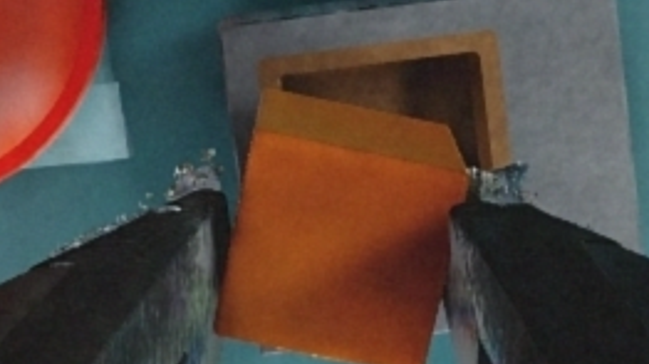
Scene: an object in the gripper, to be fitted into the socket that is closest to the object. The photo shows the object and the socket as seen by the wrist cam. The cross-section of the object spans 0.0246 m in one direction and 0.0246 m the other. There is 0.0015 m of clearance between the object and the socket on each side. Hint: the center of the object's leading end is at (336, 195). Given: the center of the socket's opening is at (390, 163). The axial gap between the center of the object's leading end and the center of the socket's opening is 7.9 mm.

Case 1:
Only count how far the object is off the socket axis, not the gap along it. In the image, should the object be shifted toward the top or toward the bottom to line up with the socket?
Toward the top
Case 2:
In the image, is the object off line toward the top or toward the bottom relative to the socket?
Toward the bottom
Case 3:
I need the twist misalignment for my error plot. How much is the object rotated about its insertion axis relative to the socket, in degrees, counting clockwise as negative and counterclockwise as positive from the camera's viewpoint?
-19°
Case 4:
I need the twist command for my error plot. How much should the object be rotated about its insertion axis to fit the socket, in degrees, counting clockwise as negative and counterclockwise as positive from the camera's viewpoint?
19°
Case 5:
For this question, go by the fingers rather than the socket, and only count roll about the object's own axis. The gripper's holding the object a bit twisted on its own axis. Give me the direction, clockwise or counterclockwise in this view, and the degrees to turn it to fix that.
Counterclockwise, 15°
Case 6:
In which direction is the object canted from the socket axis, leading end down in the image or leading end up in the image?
Up
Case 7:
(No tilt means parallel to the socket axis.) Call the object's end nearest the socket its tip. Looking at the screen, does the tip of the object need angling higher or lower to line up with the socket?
Lower
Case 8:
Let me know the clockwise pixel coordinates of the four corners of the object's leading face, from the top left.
(263, 85), (449, 124), (408, 302), (225, 265)
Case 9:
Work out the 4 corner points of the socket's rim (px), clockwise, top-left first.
(277, 76), (479, 50), (502, 249), (302, 274)
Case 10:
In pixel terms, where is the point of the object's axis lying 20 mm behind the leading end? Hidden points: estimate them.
(339, 243)
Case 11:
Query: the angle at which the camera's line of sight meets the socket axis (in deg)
10°
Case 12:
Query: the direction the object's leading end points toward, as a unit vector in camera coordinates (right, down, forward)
[0.01, -0.16, 0.99]
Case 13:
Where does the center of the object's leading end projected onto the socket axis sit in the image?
(394, 173)
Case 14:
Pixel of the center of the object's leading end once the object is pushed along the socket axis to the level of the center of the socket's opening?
(334, 184)
